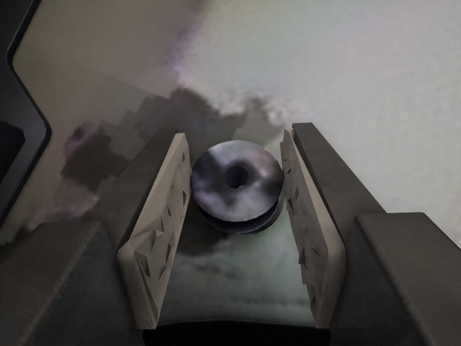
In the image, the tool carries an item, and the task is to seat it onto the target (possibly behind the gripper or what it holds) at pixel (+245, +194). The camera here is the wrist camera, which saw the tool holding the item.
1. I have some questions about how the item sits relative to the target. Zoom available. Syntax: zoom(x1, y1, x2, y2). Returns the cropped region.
zoom(130, 100, 320, 290)
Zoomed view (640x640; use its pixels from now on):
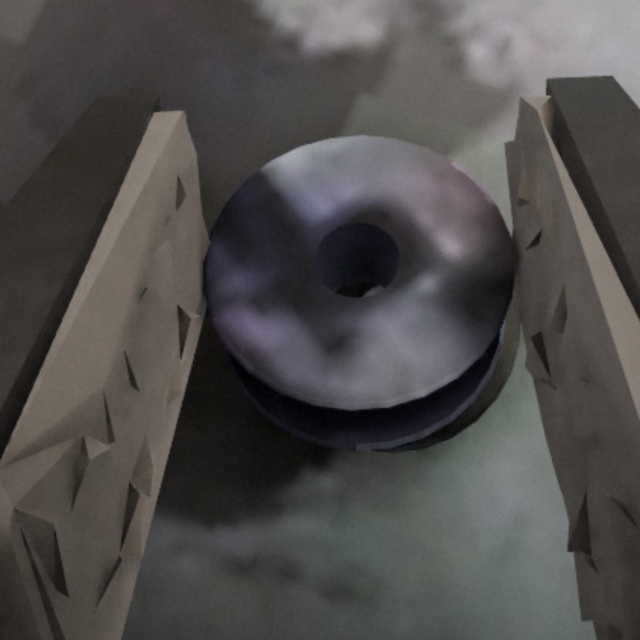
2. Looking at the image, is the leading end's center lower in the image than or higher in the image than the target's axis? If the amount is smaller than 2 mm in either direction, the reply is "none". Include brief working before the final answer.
Leading end at (362, 315), target at (389, 319)
Gap along the axis ≈ 6.1 mm
Pushed straight on, it lands at (364, 325)
Its miss has a component of 6.1 px down in the image
Scale that way ≈ 11.86 px/mm
Offset = 6.1 / 11.86 = 0.5 mm
=> none
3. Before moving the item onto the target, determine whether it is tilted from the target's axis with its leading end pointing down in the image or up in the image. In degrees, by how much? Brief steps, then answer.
Leading end at (362, 315)
10 mm back along its center line: (356, 252)
If it were straight, that would be at (358, 296)
The difference has a component of 45.0 px up in the image
At about 14.36 px/mm, that's 45.0 / 14.36 = 3.1 mm
Its top leans asin(3.1 / 10) = 18° that way, so its leading end points down in the image
=> 18° down
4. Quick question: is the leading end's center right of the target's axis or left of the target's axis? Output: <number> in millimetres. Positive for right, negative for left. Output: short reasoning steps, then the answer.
Leading end at (362, 315), target at (389, 319)
Gap along the axis ≈ 6.1 mm
Pushed straight on, it lands at (364, 325)
Its miss has a component of 25.4 px left
Scale that way ≈ 11.92 px/mm
Offset = 25.4 / 11.92 = 2.1 mm
=> -2.1
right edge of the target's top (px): (522, 318)
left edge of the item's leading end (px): (222, 317)
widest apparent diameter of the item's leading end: 281 px
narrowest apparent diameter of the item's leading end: 253 px
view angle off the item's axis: 26°
